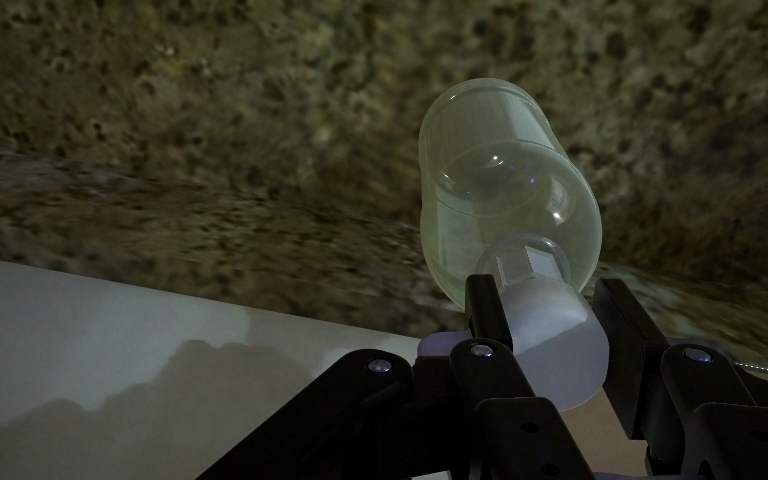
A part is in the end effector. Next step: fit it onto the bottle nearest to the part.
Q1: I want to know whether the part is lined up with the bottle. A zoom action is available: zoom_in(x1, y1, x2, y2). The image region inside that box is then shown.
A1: zoom_in(370, 190, 600, 420)
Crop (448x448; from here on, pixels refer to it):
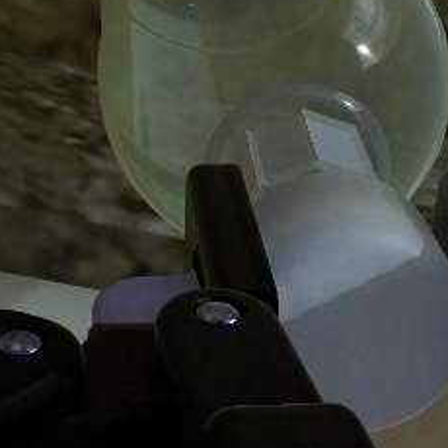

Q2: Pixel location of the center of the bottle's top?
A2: (314, 230)

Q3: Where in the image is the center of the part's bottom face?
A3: (328, 271)

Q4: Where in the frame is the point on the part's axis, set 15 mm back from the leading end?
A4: (349, 322)

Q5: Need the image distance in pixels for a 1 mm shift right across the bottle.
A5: 7.2

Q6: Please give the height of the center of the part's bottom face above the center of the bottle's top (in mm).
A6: 12.8 mm

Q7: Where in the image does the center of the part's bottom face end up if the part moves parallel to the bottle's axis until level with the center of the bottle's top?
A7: (313, 220)

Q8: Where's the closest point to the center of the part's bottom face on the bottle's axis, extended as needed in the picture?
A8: (329, 281)

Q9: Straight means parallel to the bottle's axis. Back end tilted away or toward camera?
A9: toward

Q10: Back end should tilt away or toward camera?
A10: away

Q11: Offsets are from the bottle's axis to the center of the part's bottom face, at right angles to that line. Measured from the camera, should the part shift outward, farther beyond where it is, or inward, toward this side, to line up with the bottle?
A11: Outward

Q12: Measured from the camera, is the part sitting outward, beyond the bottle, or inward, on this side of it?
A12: Inward
